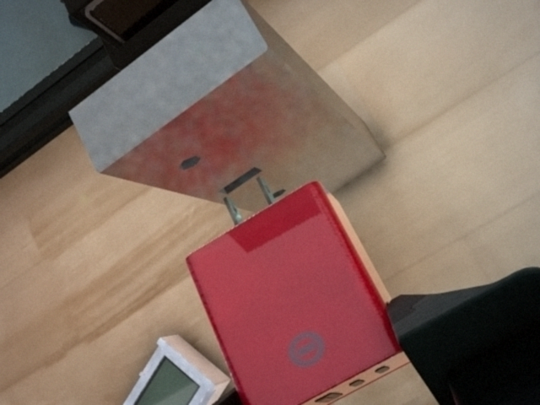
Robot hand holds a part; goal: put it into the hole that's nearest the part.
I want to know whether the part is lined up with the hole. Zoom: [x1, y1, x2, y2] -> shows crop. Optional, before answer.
[190, 120, 380, 310]
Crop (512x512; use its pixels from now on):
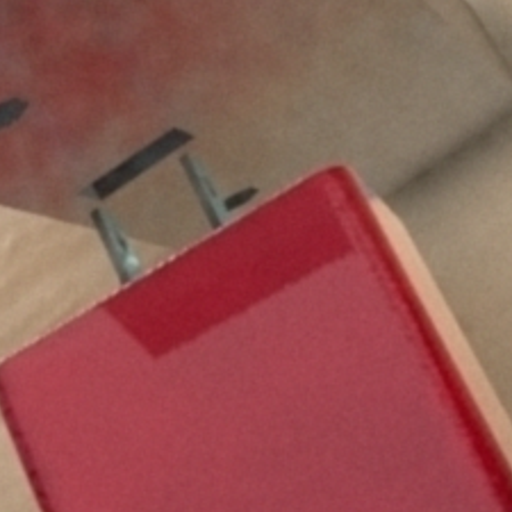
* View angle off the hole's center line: 71°
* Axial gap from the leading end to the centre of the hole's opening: 3.2 mm
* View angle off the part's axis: 63°

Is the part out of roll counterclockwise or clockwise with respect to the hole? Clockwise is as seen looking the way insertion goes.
Clockwise
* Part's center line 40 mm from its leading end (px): (283, 477)

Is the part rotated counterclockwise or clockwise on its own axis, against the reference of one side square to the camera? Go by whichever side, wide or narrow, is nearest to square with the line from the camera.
Counterclockwise
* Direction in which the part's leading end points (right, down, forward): [-0.40, -0.81, 0.43]

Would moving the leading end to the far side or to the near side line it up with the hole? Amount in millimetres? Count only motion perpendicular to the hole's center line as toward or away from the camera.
Far side, 0.4 mm
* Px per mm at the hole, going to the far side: 2.7
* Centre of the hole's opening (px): (136, 165)
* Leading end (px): (146, 186)
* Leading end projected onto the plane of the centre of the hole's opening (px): (134, 164)

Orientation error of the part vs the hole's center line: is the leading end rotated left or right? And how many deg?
Right, 3°

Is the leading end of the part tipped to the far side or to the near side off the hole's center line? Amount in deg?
Far side, 9°

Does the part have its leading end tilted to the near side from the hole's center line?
No
